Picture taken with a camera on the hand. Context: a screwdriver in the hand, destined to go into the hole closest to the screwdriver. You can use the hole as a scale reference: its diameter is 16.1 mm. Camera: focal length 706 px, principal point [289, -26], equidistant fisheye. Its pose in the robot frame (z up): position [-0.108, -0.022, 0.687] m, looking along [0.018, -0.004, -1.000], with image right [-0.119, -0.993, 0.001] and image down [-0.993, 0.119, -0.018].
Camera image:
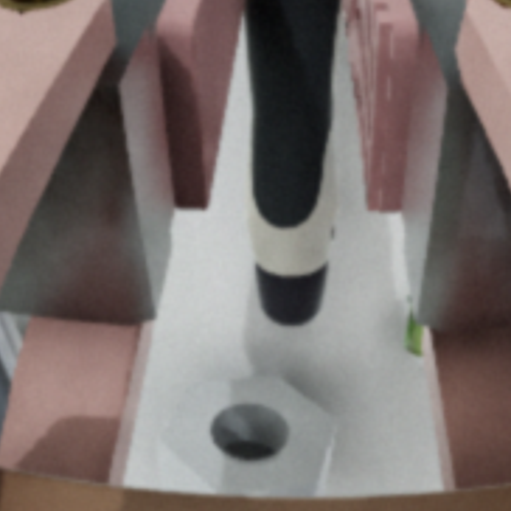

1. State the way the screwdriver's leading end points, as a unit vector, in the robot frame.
[-0.96, 0.12, -0.25]

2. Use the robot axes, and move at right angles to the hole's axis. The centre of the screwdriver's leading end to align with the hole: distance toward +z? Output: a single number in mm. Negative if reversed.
8

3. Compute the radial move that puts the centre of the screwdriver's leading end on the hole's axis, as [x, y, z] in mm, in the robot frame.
[-0.6, 6.2, 7.8]

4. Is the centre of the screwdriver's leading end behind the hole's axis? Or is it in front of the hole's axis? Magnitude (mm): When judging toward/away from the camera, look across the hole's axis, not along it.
8 mm behind

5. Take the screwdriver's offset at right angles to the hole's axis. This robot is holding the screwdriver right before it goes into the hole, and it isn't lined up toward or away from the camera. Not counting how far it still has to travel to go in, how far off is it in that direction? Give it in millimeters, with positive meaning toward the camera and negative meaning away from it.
-8 mm

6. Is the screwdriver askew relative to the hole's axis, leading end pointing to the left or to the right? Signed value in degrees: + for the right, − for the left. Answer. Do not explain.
4

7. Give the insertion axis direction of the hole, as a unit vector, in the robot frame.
[-0.95, 0.19, -0.23]
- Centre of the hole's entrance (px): [249, 430]
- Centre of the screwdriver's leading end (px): [291, 314]
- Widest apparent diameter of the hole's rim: 79 px
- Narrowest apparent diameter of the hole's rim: 57 px
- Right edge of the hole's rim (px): [290, 434]
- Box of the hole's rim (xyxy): [210, 403, 288, 460]
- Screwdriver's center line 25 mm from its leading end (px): [291, 206]
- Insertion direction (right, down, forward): [-0.08, 0.97, 0.21]
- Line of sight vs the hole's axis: 41°
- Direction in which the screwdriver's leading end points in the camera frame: [-0.01, 0.97, 0.23]
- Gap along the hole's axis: 26 mm
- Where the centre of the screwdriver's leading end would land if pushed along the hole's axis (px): [280, 405]
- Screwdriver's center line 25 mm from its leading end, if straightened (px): [302, 205]
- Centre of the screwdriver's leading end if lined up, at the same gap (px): [256, 339]
